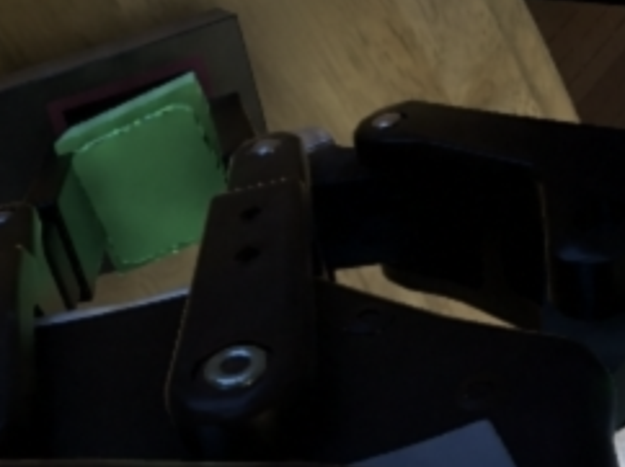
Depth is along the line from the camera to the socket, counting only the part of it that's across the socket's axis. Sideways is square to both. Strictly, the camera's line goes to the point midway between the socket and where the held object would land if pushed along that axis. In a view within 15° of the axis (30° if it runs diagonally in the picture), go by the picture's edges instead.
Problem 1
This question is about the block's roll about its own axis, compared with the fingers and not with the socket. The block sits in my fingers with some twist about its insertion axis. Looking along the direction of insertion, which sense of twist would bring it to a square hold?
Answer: Clockwise
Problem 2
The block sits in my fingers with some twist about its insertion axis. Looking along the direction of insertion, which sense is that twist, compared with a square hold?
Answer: Counterclockwise
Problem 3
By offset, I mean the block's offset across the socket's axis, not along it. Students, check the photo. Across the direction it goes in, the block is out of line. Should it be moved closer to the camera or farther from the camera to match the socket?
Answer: Closer
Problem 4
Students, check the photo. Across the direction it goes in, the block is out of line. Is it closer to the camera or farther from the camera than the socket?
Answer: Farther
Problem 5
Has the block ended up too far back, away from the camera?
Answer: Yes
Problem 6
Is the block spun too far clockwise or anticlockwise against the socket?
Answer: anticlockwise
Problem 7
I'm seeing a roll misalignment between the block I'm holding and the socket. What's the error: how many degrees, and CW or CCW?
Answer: 9° CCW
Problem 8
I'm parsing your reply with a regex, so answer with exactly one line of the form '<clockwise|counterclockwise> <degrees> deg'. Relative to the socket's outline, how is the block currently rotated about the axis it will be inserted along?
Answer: counterclockwise 9 deg
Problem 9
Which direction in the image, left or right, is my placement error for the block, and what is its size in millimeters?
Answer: Right, 1 mm
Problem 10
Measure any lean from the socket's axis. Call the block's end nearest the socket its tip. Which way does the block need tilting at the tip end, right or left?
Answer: Left
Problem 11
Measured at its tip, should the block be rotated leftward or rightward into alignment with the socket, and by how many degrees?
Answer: Leftward, 9°
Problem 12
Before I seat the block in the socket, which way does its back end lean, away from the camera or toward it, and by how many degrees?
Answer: Toward the camera, by 12 degrees.
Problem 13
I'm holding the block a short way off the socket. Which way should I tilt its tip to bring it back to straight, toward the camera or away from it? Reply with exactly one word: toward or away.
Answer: toward
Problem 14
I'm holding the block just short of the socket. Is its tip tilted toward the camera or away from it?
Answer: Away from the camera.
